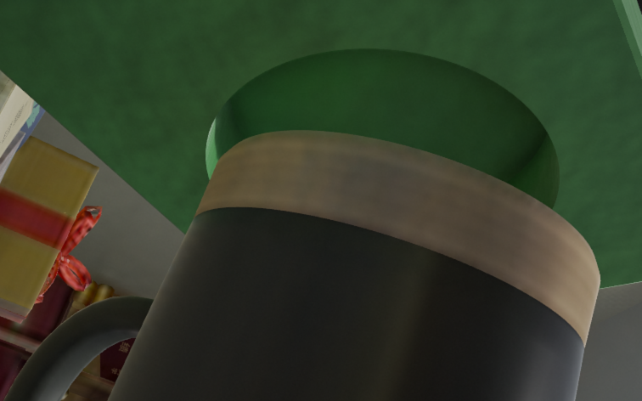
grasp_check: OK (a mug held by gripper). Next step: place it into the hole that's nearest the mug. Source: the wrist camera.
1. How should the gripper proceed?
Tilt the mug's back end 11° right and 18° towards the camera, pivoting on its leading end. Move the mug 6 mm left and 12 mm away from the camera. Then push it straight in.

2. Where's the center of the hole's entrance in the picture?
(375, 186)

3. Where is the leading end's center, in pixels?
(400, 223)

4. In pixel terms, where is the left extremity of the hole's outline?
(205, 166)

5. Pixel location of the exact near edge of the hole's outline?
(389, 46)

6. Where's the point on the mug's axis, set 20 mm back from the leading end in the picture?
(370, 315)

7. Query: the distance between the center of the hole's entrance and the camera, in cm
16.8 cm

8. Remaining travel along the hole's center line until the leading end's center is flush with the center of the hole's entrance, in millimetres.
19 mm

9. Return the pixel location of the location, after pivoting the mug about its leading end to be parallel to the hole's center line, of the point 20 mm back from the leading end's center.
(391, 307)

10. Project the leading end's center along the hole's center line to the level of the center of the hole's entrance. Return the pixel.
(407, 153)
